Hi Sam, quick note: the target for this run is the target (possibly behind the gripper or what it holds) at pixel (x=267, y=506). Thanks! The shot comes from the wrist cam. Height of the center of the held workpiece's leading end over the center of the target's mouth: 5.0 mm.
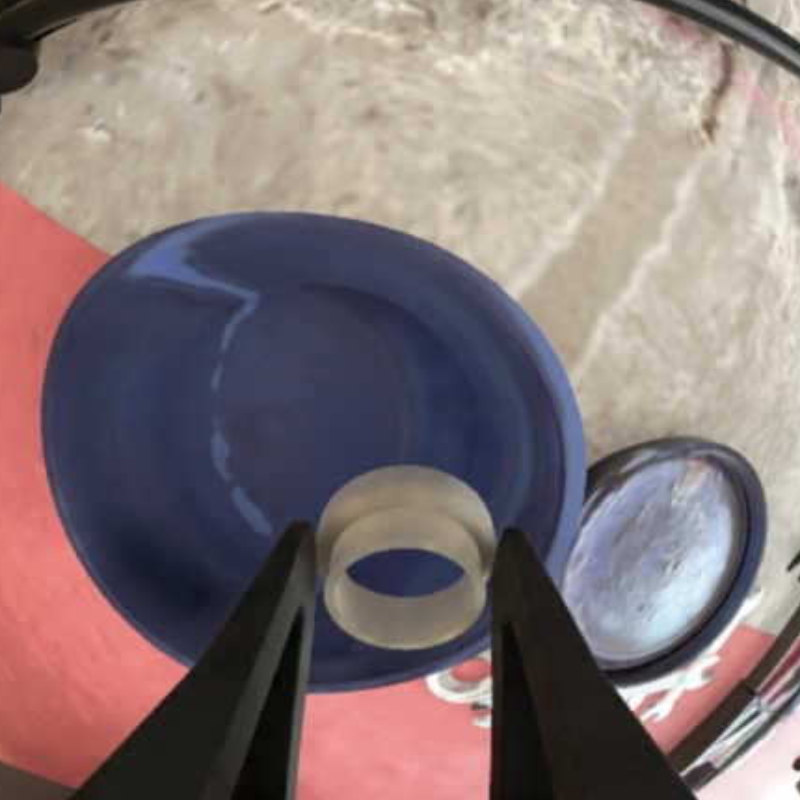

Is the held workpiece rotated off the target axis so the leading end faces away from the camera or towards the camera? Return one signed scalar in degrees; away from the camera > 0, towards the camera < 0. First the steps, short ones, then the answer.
If it were straight, the held workpiece would be seen about 31° from end-on
It's seen about 38° from end-on
Its back end leans 38 - 31 = 7° away from the camera, so its leading end points towards the camera
Answer: -7

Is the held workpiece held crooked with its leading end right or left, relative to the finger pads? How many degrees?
Left, 1°
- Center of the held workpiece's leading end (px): (405, 541)
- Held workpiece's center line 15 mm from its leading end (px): (405, 590)
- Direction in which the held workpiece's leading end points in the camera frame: [0.07, -0.39, 0.92]
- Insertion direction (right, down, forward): [0.06, -0.27, 0.96]
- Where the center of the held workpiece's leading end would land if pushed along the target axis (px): (405, 530)
